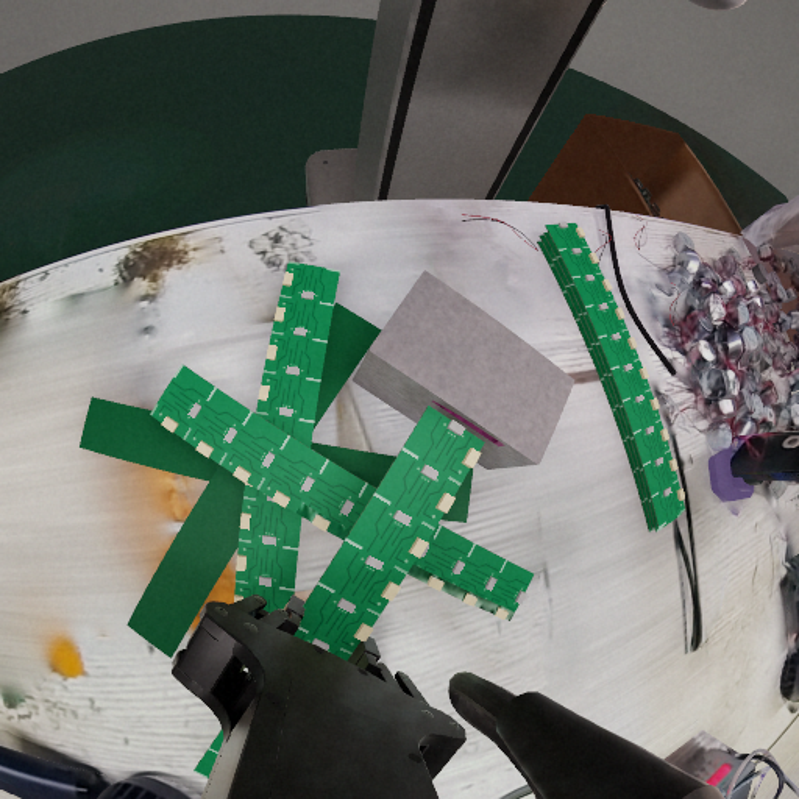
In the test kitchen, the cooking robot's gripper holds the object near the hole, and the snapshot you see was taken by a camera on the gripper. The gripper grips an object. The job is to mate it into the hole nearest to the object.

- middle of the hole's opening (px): (468, 423)
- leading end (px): (457, 423)
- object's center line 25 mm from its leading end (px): (429, 473)
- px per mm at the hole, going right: 2.3
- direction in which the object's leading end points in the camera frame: [0.52, -0.82, 0.23]
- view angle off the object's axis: 75°
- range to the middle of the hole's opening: 17.9 cm
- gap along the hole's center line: 2.8 mm
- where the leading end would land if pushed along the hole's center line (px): (460, 418)
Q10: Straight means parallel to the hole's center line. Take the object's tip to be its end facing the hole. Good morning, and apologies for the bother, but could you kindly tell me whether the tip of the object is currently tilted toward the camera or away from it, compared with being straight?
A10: Toward
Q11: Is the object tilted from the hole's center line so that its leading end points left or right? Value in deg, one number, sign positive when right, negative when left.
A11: 1
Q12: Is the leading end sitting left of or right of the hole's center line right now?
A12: left
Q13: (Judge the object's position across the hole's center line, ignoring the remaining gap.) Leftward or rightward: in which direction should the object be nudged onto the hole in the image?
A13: Rightward
